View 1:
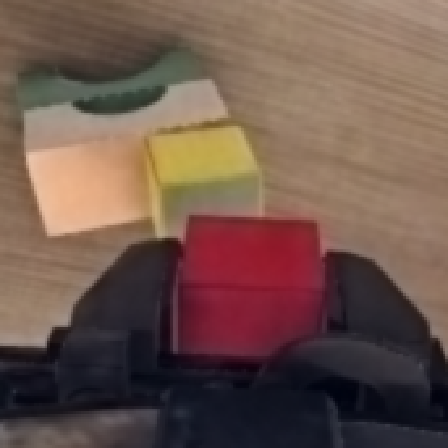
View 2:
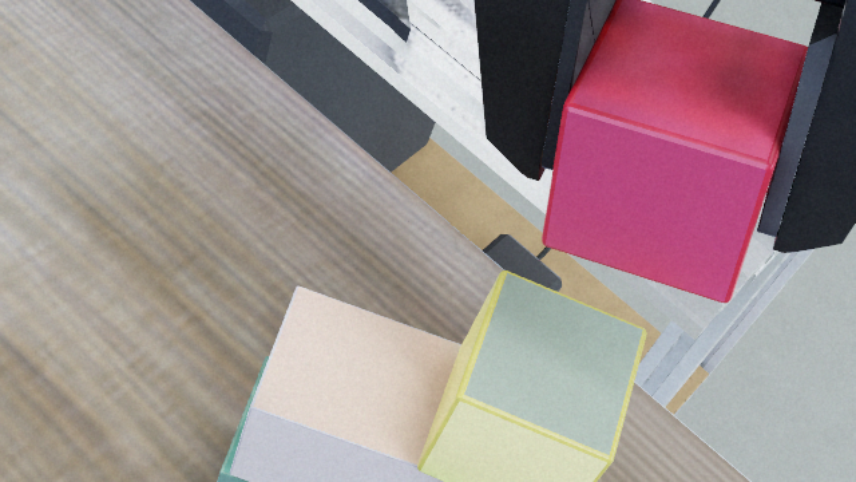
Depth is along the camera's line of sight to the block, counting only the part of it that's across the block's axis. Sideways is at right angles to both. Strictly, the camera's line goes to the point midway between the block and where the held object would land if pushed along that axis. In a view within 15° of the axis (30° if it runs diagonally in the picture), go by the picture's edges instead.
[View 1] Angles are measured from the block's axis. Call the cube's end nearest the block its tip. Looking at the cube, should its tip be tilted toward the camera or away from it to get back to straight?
toward

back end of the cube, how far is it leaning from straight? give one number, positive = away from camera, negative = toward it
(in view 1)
-7°

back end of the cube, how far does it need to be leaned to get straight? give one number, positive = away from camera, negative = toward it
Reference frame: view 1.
+7°

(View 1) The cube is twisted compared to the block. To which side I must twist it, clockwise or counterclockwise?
Counterclockwise

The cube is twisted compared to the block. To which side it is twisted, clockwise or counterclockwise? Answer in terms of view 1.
Clockwise

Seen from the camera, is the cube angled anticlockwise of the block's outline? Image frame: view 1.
No

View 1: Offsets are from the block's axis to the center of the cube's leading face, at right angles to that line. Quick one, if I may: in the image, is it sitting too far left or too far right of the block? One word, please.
right

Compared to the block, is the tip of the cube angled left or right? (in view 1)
Right.

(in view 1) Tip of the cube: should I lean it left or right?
Left.

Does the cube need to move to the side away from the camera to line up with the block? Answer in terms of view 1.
Yes
